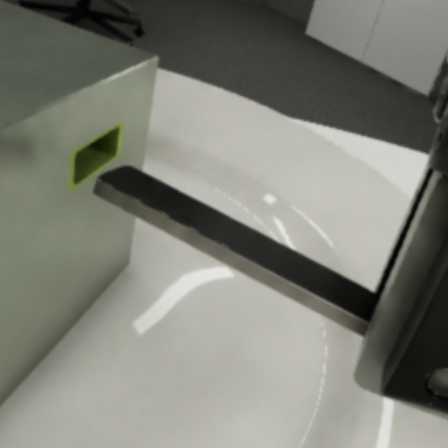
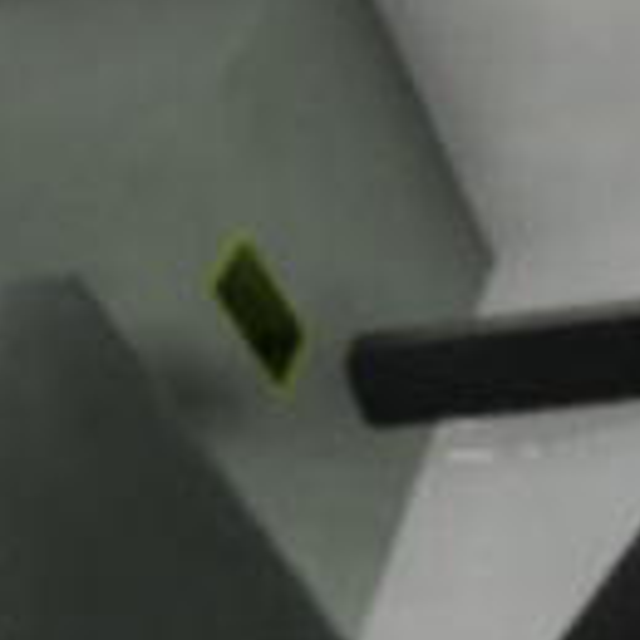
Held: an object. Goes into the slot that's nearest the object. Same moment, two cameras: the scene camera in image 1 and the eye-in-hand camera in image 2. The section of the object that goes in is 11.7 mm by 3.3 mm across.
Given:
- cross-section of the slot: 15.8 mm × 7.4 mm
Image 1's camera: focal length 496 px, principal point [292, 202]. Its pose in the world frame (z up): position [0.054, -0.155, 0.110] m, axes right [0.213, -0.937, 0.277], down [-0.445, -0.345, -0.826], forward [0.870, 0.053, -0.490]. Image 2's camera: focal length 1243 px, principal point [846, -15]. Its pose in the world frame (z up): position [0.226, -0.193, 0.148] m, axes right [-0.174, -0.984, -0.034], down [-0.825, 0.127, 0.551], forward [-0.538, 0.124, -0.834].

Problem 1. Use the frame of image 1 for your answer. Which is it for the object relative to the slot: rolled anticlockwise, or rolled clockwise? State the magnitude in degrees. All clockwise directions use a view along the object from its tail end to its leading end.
10 deg clockwise

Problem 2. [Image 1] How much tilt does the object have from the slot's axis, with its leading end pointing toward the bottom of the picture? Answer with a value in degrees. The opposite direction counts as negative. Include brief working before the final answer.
Leading end at [109, 177]
50 mm back along its center line: [357, 308]
If it were straight, that would be at [371, 275]
The difference has a component of 36.5 px toward the bottom of the picture
At about 5.77 px/mm, that's 36.5 / 5.77 = 6.3 mm
Its tail end leans asin(6.3 / 50) = 7° that way, so its leading end points toward the top of the picture
Final answer: -7

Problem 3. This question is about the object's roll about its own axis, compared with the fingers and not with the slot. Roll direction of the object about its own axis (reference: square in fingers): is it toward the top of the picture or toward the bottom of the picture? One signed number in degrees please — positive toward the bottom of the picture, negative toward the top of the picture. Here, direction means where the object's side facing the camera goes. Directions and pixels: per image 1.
-9

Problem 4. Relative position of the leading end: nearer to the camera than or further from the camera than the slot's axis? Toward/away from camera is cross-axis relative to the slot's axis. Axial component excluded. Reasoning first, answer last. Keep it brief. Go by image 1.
Image 1: leading end at [109, 177], slot at [97, 154]
Image 2: leading end at [357, 383], slot at [262, 313]
Let g be the gap along the axis, d the offset away from image 1's camera, and s the offset downward in image 1
s ≈ 3.2 mm
In image 1 it looks 3.2 mm out along the axis: 0.91 g + 0.42 d - 0.01 s = 3.2
In image 2 it looks 8.4 mm across the axis (down is positive): -0.98 d - 0.21 s = 8.4
Solving: g = 7.8 mm, d = -9.3 mm
Final answer: nearer

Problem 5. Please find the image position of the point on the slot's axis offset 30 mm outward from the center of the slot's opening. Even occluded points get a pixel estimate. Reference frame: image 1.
[237, 206]

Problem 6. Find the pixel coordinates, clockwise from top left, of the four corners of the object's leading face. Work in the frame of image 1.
[93, 177], [128, 163], [123, 177], [88, 192]

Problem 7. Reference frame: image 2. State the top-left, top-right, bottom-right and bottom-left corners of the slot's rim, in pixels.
[244, 236], [305, 335], [279, 389], [213, 289]

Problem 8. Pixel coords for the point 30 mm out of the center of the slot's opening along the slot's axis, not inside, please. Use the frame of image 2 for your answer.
[528, 286]

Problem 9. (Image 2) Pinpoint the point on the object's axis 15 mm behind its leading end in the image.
[493, 366]

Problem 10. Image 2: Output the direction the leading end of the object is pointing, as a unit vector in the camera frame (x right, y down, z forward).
[-0.99, 0.12, 0.00]

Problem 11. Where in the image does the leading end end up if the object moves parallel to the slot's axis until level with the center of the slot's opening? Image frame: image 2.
[290, 389]

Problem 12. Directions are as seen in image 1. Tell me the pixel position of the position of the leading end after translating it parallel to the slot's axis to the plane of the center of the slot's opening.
[69, 162]
